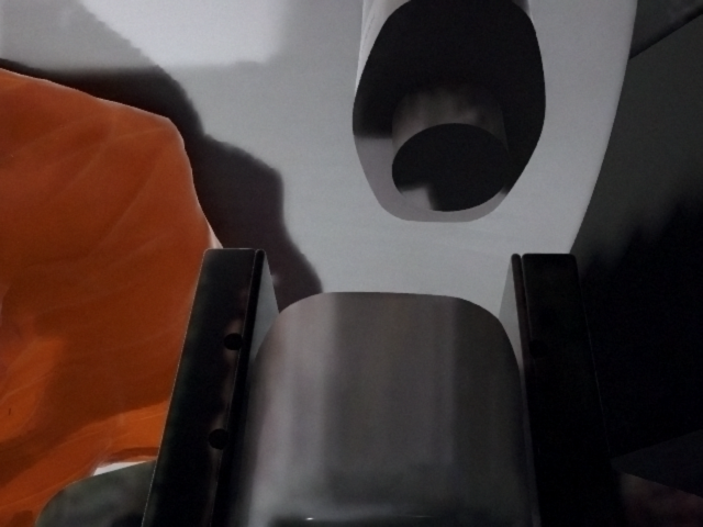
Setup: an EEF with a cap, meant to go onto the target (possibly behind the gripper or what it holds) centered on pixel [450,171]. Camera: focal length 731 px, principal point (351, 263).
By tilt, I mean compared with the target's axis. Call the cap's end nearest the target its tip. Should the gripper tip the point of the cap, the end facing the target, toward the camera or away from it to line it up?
Away from it
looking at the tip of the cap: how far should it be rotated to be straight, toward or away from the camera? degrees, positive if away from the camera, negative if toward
+4°
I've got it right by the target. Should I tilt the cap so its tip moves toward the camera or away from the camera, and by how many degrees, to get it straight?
Tip away from the camera, 4°
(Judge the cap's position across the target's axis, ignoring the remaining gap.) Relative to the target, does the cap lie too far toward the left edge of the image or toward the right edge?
It lies too far toward the left edge.
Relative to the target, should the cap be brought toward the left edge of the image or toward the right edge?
It should be brought toward the right edge.
